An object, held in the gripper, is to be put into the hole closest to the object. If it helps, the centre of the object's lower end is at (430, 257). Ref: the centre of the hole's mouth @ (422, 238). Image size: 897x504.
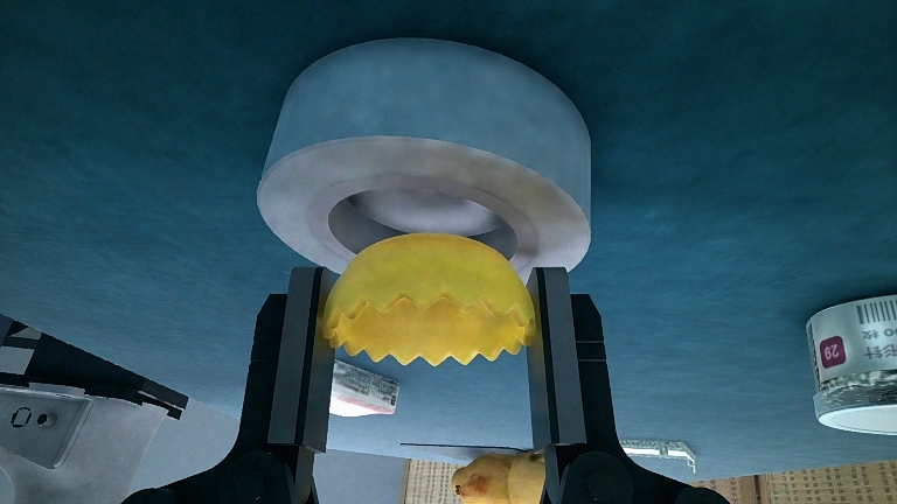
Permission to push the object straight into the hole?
Not yet. Swing the object's rear end 7 degrees left, pivoting on its leading end. Move the object 3 mm left and 3 mm away from the camera. Then slide it straight in.
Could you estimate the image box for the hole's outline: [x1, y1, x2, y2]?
[328, 188, 517, 276]
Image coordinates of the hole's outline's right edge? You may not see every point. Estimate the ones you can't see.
(516, 252)
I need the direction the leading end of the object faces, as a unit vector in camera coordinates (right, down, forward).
[0.00, -0.91, 0.42]
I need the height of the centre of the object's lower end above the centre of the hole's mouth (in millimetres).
6 mm
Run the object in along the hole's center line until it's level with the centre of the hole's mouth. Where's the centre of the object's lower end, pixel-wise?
(433, 235)
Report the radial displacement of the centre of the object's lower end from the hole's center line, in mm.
4 mm
